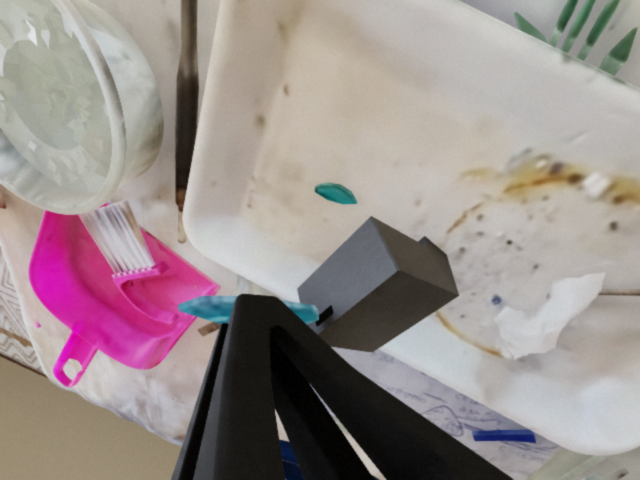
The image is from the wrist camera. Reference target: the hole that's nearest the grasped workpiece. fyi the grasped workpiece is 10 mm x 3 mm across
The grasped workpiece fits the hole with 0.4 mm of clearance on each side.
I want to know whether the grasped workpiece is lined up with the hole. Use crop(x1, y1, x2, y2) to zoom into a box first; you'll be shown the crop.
crop(270, 260, 370, 360)
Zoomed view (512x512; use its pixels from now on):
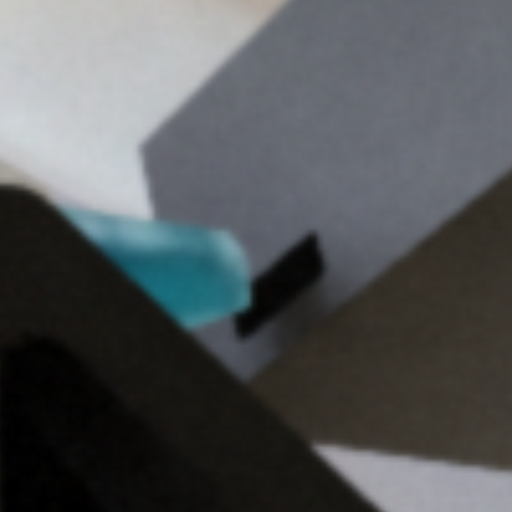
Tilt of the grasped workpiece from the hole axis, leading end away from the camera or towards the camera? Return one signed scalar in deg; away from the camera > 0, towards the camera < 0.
1
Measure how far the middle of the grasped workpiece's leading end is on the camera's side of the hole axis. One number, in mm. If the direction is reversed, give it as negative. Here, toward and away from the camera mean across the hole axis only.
0.2
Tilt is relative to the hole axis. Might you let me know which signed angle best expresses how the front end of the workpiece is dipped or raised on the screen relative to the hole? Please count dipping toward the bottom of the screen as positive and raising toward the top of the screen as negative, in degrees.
-6°
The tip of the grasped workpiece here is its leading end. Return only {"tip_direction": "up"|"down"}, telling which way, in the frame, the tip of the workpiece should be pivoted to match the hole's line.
{"tip_direction": "down"}
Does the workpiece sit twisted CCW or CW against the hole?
It sits twisted 21° CCW.
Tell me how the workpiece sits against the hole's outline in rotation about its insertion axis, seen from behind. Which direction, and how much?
Counterclockwise, 21 degrees
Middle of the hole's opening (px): [276, 287]
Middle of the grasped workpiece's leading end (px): [246, 285]
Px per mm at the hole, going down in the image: 13.2
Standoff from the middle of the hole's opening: 3.0 mm
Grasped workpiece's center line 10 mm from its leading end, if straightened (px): [141, 263]
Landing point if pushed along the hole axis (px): [276, 292]
